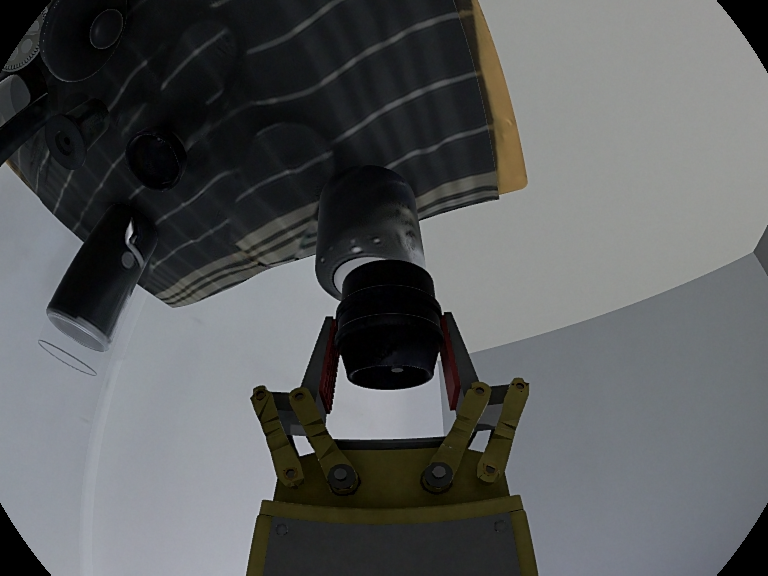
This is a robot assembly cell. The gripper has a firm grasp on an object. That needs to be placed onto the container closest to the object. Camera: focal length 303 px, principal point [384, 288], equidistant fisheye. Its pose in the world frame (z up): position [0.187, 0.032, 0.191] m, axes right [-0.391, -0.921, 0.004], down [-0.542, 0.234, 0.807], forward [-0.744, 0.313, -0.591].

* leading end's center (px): [388, 288]
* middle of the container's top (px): [370, 282]
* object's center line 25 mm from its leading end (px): [388, 322]
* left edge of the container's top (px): [322, 281]
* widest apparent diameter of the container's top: 96 px
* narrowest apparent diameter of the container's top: 59 px
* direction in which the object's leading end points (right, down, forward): [-0.01, -0.82, 0.57]
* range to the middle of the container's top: 20.8 cm
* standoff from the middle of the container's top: 9.4 mm
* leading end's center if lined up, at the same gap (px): [370, 293]
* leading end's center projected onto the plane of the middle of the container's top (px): [387, 276]
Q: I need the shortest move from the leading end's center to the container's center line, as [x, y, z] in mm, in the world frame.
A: [-0.6, 13.1, 0.0]
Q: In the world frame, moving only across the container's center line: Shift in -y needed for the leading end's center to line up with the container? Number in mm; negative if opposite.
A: -13.1
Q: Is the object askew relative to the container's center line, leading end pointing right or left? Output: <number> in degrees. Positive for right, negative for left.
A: -1
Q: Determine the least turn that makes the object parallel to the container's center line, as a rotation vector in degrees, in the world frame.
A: [0, 1, 0]
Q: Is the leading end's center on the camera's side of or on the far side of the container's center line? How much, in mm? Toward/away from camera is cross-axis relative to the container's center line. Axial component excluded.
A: 5.9 mm to the camera's side
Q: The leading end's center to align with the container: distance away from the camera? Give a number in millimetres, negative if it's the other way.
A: 5.9
